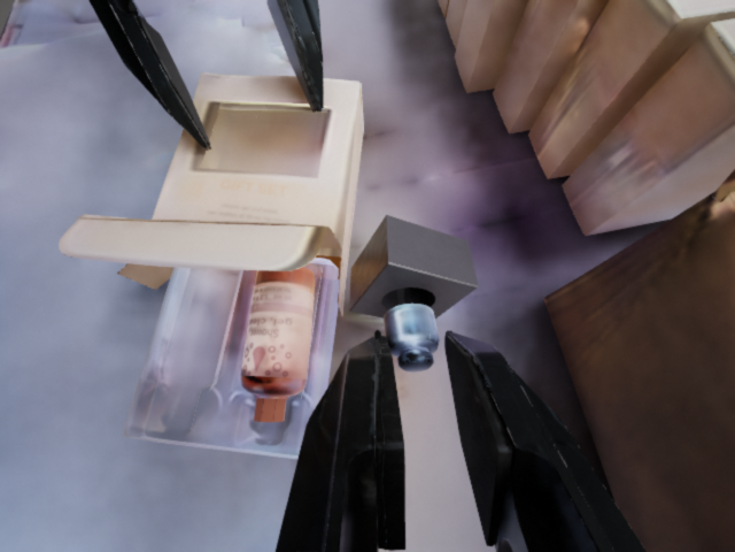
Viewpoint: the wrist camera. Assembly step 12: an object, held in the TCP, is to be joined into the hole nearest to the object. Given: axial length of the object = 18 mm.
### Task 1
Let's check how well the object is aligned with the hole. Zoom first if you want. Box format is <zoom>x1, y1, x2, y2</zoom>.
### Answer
<zoom>330, 270, 450, 390</zoom>
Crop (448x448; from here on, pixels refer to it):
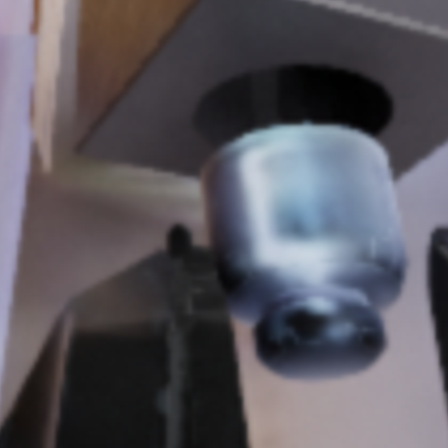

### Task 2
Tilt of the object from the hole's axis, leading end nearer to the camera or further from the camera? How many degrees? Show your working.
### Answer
If it were straight, the object would be seen about 63° from end-on
It's seen about 61° from end-on
Its rear end leans 63 - 61 = 2° nearer to the camera, so its leading end points further from the camera
Answer: Further, 2 deg

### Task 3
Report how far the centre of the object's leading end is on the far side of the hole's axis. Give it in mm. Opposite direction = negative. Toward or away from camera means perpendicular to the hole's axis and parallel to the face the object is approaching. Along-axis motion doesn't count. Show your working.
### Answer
Leading end at [292, 171], hole at [292, 116]
Gap along the axis ≈ 6.4 mm
Pushed straight in, it lands at [288, 111]
Its miss has a component of 4.6 px nearer to the camera
Scale that way ≈ 5.2 px/mm
Offset = 4.6 / 5.2 = 0.9 mm
Answer: -0.9

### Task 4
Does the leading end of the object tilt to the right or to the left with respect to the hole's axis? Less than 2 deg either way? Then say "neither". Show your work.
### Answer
Leading end at [292, 171]
10 mm back along its center line: [308, 270]
If it were straight, that would be at [300, 273]
The difference has a component of 8.0 px to the right
At about 11.39 px/mm, that's 8.0 / 11.39 = 0.7 mm
Its rear end leans asin(0.7 / 10) = 4° that way, so its leading end points to the left
Answer: Left

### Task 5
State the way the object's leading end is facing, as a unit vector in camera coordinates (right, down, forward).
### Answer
[-0.06, -0.79, 0.61]

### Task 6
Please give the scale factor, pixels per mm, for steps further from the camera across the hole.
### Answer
5.2

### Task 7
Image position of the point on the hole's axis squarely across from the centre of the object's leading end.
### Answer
[297, 175]
